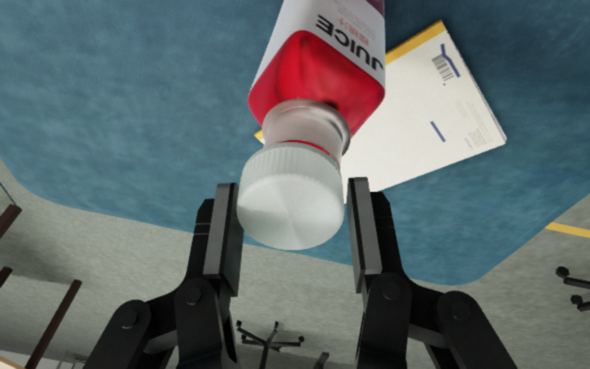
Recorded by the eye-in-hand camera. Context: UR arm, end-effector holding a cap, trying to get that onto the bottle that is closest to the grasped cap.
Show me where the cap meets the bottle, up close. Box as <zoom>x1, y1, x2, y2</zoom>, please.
<zoom>220, 70, 400, 250</zoom>
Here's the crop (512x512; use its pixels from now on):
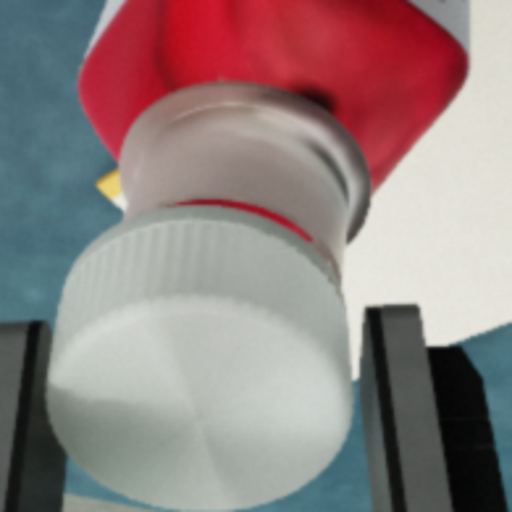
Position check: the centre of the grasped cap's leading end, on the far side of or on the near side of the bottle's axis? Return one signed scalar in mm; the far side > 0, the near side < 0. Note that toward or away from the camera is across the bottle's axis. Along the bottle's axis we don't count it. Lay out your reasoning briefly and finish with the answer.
Leading end at [204, 321], bottle at [226, 280]
Gap along the axis ≈ 8.9 mm
Pushed straight on, it lands at [212, 276]
Its miss has a component of 1.2 px to the near side
Scale that way ≈ 4.51 px/mm
Offset = 1.2 / 4.51 = 0.3 mm
Answer: -0.3
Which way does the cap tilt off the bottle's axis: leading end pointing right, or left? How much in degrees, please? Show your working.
Leading end at [204, 321]
10 mm back along its center line: [202, 370]
If it were straight, that would be at [193, 377]
The difference has a component of 7.6 px right
At about 7.34 px/mm, that's 7.6 / 7.34 = 1.0 mm
Its rear end leans asin(1.0 / 10) = 6° that way, so its leading end points left
Answer: Left, 6°
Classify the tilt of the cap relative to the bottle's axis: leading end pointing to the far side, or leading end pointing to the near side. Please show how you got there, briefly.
Leading end at [204, 321]
10 mm back along its center line: [202, 370]
If it were straight, that would be at [193, 377]
The difference has a component of 7.2 px to the near side
At about 4.37 px/mm, that's 7.2 / 4.37 = 1.6 mm
Its rear end leans asin(1.6 / 10) = 9° that way, so its leading end points to the far side
Answer: Far side
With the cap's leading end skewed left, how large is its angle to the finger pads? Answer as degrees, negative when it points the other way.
0
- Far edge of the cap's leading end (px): [188, 420]
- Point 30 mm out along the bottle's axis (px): [195, 449]
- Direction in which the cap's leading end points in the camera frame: [0.02, -0.66, 0.75]
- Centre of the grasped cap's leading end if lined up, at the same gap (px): [218, 325]
